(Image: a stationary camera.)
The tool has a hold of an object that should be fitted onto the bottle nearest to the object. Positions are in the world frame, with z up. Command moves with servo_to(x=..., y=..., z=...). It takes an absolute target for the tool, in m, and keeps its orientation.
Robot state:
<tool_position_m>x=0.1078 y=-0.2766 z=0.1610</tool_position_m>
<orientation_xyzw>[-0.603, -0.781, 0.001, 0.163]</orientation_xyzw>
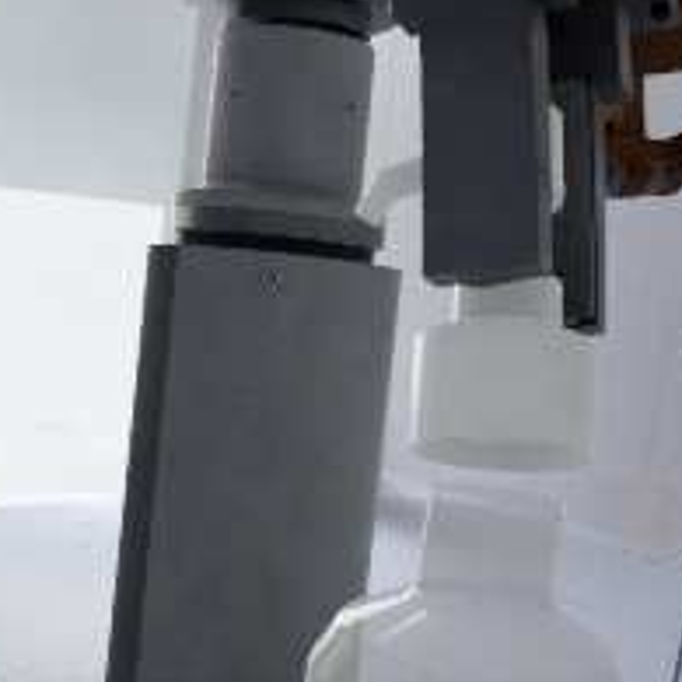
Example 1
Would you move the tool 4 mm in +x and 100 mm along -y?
servo_to(x=0.1118, y=-0.3766, z=0.1610)
